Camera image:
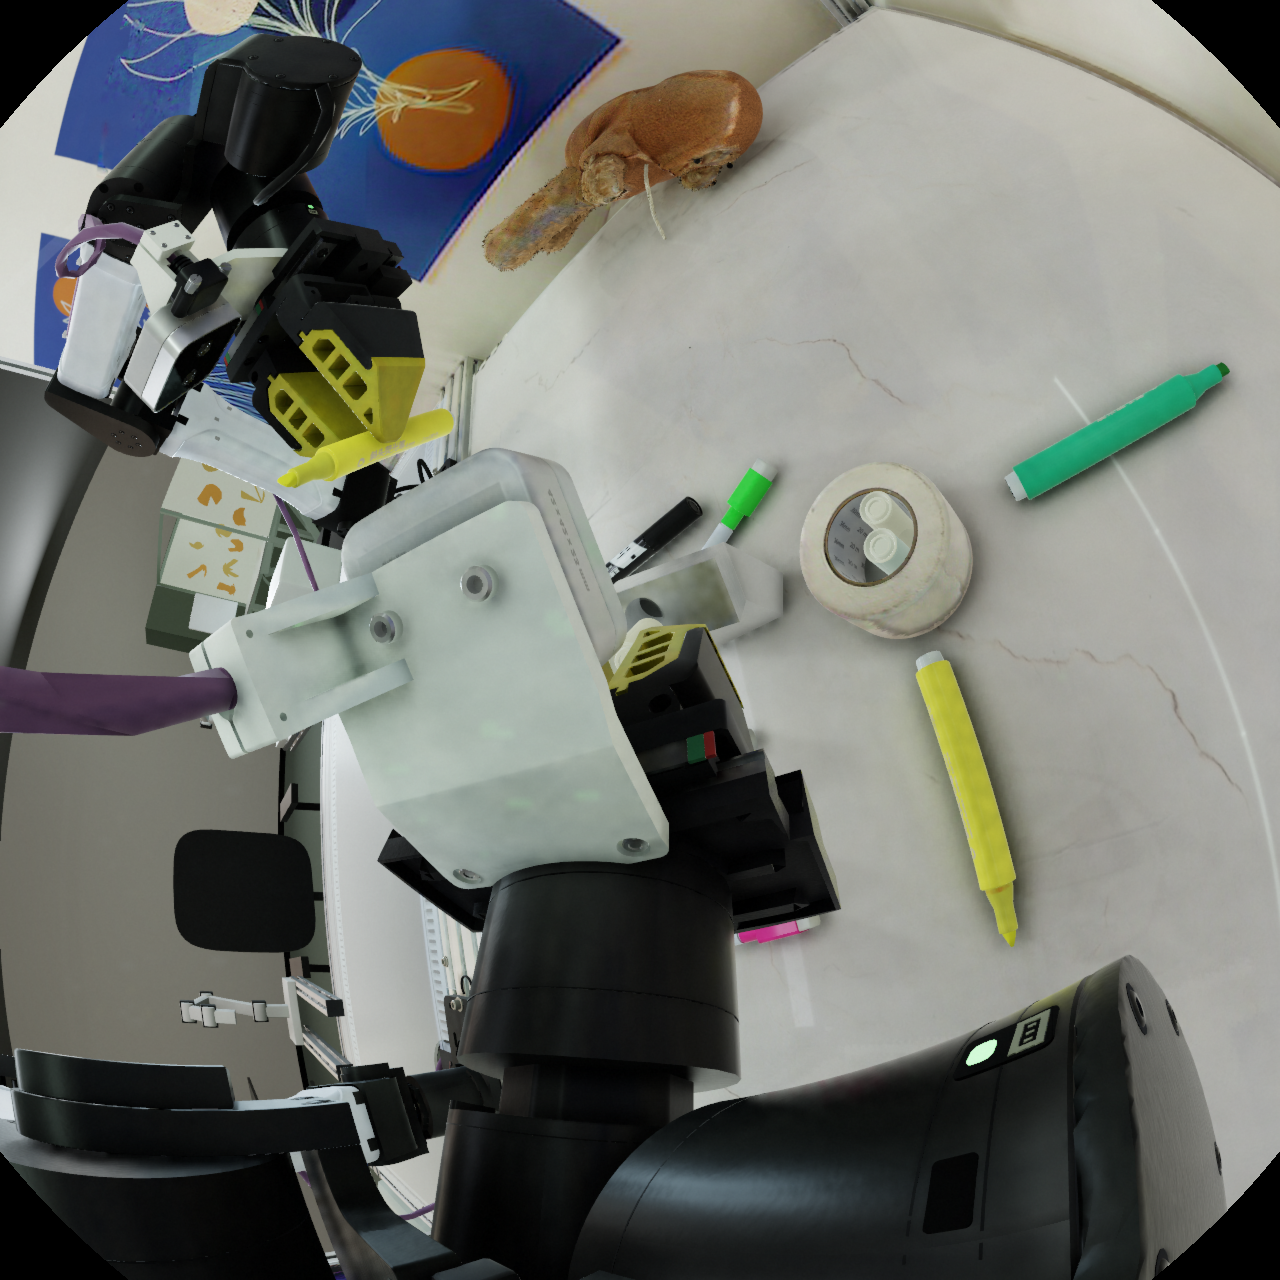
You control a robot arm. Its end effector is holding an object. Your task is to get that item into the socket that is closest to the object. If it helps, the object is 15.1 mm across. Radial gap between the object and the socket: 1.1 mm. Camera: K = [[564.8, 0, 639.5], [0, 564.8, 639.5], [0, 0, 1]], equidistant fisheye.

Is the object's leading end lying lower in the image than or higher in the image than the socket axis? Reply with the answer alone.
Lower
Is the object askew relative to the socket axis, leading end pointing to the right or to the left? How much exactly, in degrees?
3.5° left
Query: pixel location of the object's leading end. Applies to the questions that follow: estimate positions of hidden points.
(649, 635)
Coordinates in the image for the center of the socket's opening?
(643, 617)
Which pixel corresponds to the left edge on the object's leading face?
(631, 634)
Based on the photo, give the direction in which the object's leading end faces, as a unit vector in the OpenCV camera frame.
[0.20, -0.23, 0.95]
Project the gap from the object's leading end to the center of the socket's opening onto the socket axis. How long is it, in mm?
7.7 mm
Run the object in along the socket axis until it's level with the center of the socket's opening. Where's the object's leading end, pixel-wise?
(653, 629)
